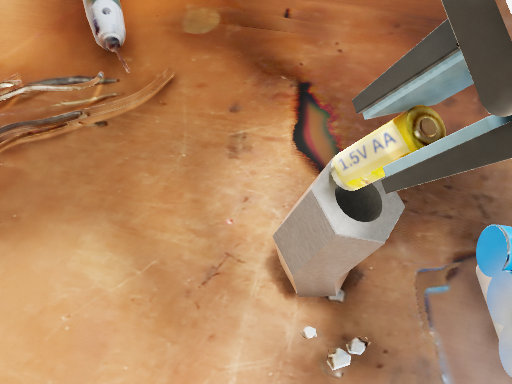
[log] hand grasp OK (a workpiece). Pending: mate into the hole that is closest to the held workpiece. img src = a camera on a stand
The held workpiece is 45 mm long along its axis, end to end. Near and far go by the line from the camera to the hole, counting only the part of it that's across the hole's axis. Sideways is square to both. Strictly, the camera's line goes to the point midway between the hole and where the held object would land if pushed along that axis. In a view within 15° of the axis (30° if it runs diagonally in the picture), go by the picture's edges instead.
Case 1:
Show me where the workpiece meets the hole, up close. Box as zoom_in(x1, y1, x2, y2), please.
zoom_in(230, 30, 470, 270)
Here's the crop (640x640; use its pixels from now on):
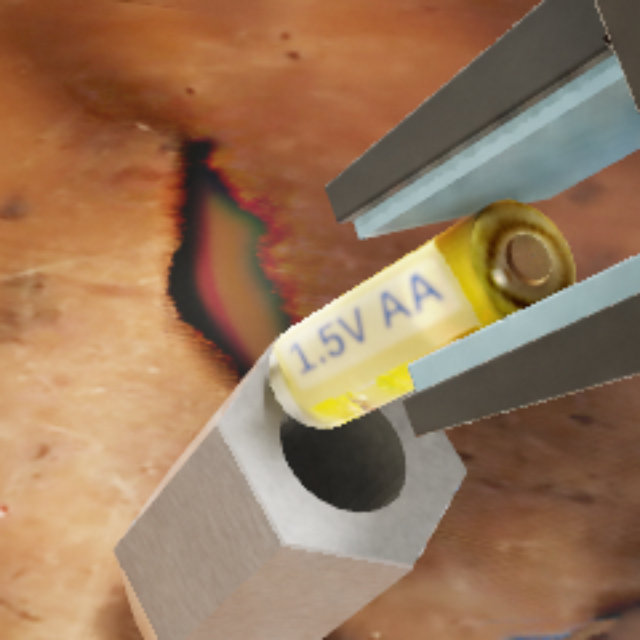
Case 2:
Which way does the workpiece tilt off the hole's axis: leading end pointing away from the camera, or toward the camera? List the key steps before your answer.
Leading end at (315, 377)
30 mm back along its center line: (447, 303)
If it were straight, that would be at (425, 253)
The difference has a component of 18.5 px toward the camera
At about 6.45 px/mm, that's 18.5 / 6.45 = 2.9 mm
Its back end leans asin(2.9 / 30) = 6° that way, so its leading end points away from the camera
Final answer: Away
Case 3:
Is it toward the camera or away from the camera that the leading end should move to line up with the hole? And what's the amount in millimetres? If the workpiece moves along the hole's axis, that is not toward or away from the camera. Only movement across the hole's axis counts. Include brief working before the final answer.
Leading end at (315, 377), hole at (346, 447)
Gap along the axis ≈ 4.4 mm
Pushed straight in, it lands at (301, 392)
Its miss has a component of 9.5 px away from the camera
Scale that way ≈ 5.98 px/mm
Offset = 9.5 / 5.98 = 1.6 mm
Final answer: 1.6 mm toward
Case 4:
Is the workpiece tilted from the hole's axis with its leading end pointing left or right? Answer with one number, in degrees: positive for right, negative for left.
-11
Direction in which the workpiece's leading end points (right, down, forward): [-0.36, 0.25, 0.90]
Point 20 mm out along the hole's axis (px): (418, 375)
